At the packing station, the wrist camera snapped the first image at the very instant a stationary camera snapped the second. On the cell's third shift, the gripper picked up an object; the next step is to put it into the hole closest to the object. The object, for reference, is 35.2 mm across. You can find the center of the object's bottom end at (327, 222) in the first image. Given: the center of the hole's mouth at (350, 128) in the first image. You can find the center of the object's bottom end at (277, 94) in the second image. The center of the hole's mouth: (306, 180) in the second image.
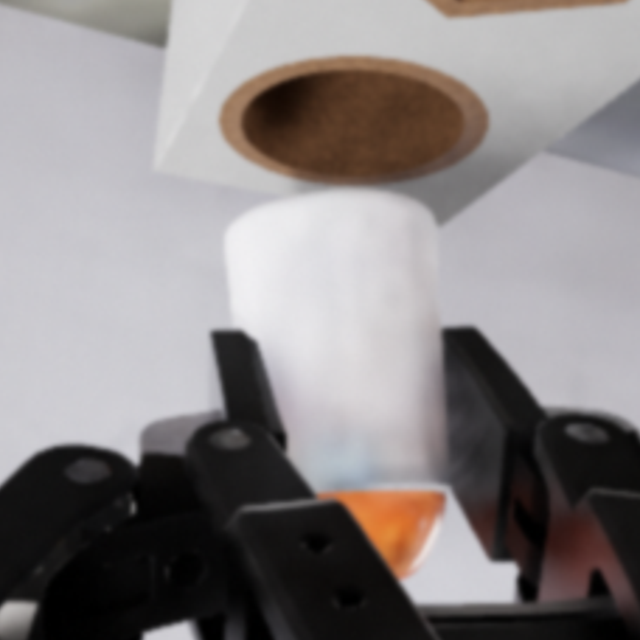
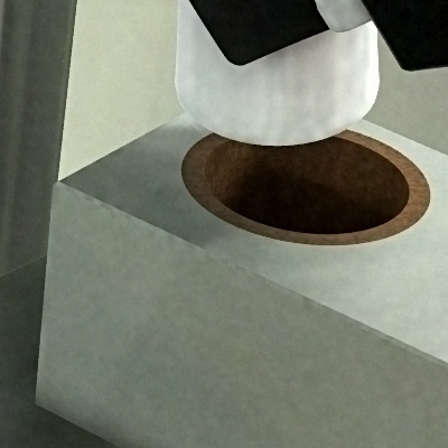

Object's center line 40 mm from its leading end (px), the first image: (345, 458)
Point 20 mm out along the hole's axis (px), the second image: (319, 79)
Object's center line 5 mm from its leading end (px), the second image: (277, 70)
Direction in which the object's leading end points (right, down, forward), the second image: [0.01, 0.78, 0.62]
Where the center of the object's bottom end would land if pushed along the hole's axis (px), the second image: (268, 163)
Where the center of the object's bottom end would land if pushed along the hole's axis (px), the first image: (331, 149)
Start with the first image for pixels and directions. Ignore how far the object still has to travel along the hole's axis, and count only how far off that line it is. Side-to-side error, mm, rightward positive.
-2.9 mm
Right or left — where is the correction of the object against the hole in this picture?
Right
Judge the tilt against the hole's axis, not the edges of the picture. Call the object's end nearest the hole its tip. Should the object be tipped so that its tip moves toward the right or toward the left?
Its tip should move toward the right.
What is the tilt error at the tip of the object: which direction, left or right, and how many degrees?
Left, 7°
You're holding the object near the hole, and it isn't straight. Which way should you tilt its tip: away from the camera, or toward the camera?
away
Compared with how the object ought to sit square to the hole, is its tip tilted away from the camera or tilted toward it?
Toward it
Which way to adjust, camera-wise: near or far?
Near.
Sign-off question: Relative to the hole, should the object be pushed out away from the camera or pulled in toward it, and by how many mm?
In toward the camera, 7.7 mm
